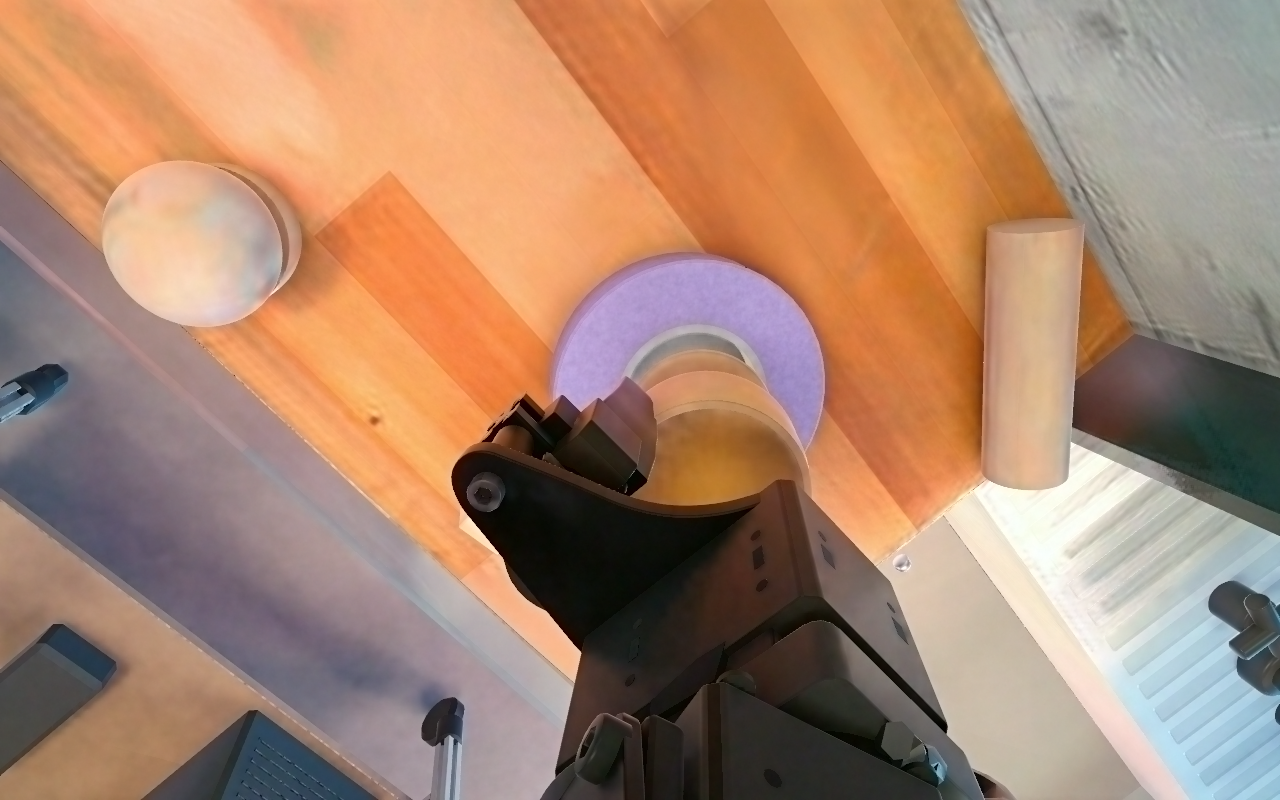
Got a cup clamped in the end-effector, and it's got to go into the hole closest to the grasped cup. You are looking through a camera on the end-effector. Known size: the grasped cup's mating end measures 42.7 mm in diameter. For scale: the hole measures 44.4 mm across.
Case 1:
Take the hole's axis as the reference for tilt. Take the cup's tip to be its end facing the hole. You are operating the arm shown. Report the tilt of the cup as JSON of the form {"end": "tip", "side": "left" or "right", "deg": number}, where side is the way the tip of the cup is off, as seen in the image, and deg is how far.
{"end": "tip", "side": "right", "deg": 12}
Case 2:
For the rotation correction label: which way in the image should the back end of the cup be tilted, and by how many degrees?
Right, 12°
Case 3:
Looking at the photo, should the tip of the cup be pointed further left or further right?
It should be pointed further left.
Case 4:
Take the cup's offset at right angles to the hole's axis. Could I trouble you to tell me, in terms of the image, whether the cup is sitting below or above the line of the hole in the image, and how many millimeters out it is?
Above, 2.2 mm
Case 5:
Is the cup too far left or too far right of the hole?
left
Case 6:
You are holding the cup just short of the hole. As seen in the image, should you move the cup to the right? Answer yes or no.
Yes
